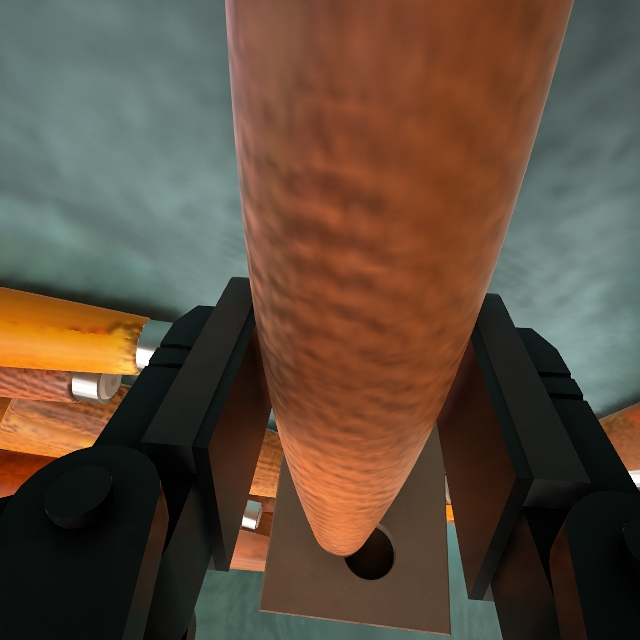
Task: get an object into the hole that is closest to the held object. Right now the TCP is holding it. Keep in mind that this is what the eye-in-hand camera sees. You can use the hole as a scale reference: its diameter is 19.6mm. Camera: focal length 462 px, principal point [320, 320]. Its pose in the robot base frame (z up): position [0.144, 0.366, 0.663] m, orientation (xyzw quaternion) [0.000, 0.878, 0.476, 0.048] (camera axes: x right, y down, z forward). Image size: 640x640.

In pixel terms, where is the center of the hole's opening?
[369, 549]

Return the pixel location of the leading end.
[340, 532]

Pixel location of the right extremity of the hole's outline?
[396, 549]

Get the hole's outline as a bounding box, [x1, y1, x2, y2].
[343, 521, 396, 579]

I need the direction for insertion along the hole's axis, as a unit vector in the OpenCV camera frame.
[0.05, 0.55, 0.84]

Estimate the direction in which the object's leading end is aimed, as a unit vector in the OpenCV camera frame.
[0.01, 0.60, 0.80]

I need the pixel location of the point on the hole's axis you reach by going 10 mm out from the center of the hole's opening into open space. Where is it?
[370, 545]

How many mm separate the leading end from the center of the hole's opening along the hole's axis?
Unclear from nearly end-on: probably 0 to 15 mm. A look from the side would help.

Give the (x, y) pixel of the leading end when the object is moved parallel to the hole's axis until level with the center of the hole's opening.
[340, 533]

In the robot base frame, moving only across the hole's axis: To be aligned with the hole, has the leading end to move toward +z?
yes

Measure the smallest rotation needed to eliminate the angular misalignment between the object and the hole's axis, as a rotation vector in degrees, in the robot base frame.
[-4, 0, 2]

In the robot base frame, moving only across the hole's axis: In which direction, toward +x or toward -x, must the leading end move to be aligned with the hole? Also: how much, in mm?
-x, 11.0 mm

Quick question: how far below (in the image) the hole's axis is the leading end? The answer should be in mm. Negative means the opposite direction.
-5.3

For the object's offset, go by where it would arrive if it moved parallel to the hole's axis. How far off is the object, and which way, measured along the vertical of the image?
5.3 mm toward the top

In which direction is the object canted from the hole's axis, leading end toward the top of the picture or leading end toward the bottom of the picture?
down

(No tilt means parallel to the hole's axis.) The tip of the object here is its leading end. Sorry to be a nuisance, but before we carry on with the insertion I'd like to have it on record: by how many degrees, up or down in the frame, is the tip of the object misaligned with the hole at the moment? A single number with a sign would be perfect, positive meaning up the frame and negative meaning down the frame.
-3.6°

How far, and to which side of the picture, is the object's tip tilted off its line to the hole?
2.0° to the left

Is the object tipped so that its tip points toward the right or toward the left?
Its tip points toward the left.

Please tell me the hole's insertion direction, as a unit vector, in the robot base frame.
[0.00, 1.00, 0.00]

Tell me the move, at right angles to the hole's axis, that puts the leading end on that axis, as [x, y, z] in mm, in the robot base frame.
[-11.0, 0.0, 4.4]

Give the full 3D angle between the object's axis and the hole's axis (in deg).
4.1 deg
